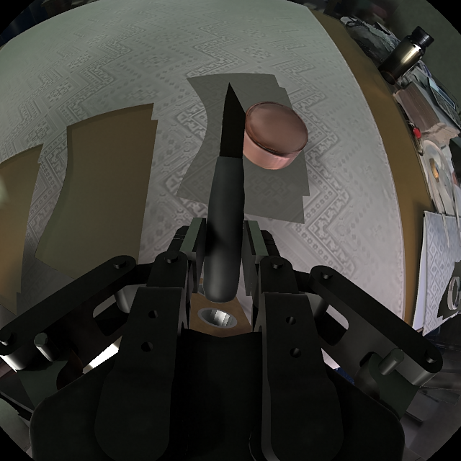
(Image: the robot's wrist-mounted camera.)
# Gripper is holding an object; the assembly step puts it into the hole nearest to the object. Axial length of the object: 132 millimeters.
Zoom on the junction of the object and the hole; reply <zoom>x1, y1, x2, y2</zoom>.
<zoom>150, 170, 370, 390</zoom>
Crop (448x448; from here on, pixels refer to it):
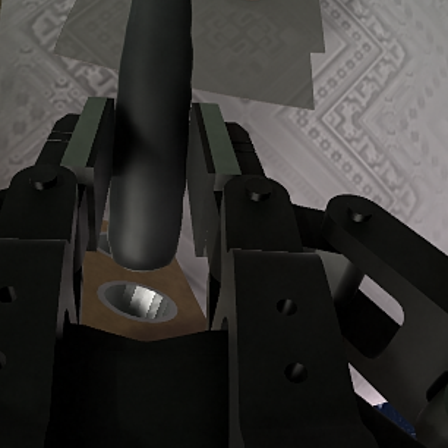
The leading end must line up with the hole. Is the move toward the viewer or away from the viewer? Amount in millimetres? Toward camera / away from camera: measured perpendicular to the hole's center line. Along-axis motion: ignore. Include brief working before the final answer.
Leading end at (141, 266), hole at (138, 300)
Gap along the axis ≈ 14.5 mm
Pushed straight in, it lands at (128, 301)
Its miss has a component of 4.3 px toward the viewer
Scale that way ≈ 1.69 px/mm
Offset = 4.3 / 1.69 = 2.5 mm
=> away, 2.5 mm
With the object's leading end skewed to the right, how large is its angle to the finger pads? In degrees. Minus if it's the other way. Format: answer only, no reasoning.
-2
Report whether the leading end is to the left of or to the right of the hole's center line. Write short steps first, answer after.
Leading end at (141, 266), hole at (138, 300)
Gap along the axis ≈ 14.5 mm
Pushed straight in, it lands at (128, 301)
Its miss has a component of 8.9 px to the left
Scale that way ≈ 3.05 px/mm
Offset = 8.9 / 3.05 = 2.9 mm
=> left
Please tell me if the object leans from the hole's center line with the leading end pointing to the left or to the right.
right
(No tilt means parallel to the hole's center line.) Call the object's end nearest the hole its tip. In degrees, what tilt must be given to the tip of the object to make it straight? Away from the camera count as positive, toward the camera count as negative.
-2°
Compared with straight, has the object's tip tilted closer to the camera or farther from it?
Farther from the camera.
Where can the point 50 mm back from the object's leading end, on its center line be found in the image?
(155, 107)
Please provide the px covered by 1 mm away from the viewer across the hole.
1.7
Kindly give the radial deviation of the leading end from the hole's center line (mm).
3.9 mm
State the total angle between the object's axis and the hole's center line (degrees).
13°
